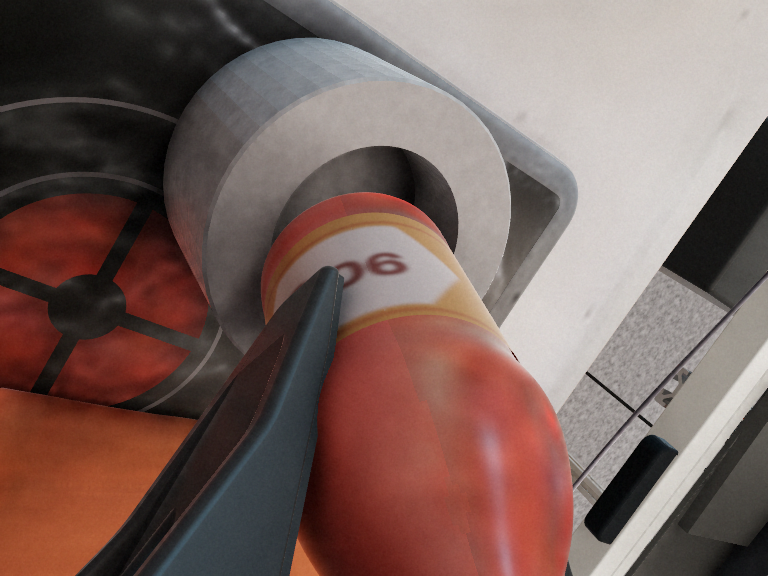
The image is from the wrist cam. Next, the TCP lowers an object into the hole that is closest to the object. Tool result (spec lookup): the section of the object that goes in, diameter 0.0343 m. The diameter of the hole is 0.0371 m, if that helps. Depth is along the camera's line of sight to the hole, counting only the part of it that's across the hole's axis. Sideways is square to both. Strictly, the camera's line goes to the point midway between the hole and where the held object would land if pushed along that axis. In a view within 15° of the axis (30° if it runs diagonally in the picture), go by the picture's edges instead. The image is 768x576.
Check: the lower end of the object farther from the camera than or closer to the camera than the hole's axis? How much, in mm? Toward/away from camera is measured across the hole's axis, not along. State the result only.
0.8 mm farther

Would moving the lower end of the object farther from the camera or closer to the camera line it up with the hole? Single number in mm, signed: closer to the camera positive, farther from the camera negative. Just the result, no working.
0.8

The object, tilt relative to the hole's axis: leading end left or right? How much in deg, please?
10° right

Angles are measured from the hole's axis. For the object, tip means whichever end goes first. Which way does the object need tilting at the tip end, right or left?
Left
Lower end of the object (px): (356, 277)
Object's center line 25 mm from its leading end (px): (383, 353)
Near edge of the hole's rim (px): (306, 176)
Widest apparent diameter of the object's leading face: 187 px
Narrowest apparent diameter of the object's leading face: 164 px
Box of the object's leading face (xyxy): [262, 189, 446, 357]
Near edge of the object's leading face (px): (296, 211)
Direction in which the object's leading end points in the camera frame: [-0.19, -0.47, 0.86]
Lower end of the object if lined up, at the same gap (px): (377, 253)
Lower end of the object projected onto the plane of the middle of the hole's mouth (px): (349, 269)
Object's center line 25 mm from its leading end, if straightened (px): (417, 345)
